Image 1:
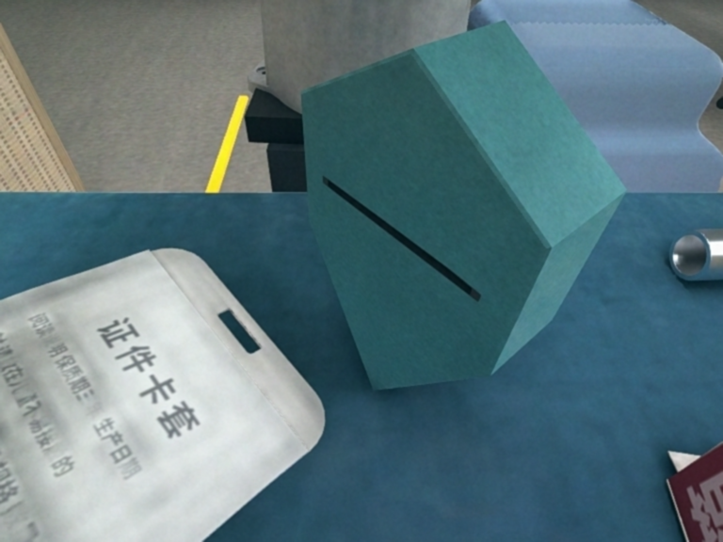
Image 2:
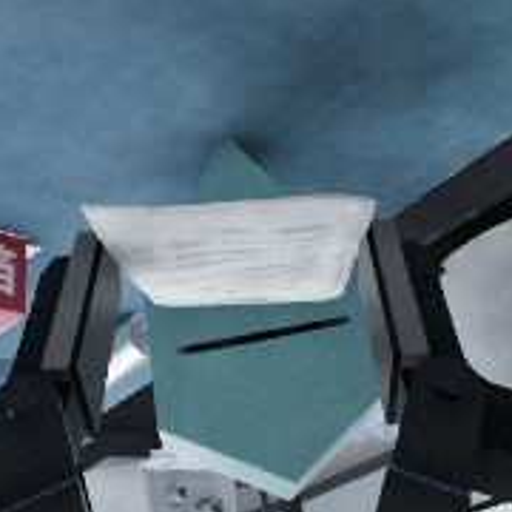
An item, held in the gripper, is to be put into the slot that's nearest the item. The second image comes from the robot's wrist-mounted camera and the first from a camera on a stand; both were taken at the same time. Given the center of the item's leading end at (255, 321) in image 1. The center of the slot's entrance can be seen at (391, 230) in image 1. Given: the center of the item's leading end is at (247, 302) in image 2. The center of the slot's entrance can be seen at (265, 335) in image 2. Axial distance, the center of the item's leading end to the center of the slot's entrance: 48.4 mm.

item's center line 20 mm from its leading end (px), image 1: (166, 368)
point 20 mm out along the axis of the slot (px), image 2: (266, 314)
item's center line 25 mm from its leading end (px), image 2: (244, 285)
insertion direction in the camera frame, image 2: [-0.01, 0.64, 0.77]
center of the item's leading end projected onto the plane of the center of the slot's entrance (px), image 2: (246, 355)
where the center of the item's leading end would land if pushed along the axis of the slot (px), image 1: (413, 229)

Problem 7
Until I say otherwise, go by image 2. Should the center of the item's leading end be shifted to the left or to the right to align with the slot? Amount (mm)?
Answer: 6.5 mm right

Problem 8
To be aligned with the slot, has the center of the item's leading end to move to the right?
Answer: yes

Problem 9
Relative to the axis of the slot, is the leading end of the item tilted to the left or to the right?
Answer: right

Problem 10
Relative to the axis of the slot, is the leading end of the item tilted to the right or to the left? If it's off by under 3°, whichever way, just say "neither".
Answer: neither

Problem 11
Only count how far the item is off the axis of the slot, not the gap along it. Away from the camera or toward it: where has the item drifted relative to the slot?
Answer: Toward it

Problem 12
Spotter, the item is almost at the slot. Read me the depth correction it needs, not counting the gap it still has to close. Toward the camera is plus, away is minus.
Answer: -7.7 mm

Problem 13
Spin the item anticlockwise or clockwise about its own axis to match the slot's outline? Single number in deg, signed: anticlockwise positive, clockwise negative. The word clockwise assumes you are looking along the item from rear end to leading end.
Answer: 9

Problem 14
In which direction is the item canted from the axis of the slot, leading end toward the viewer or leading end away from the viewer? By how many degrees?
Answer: 12° away
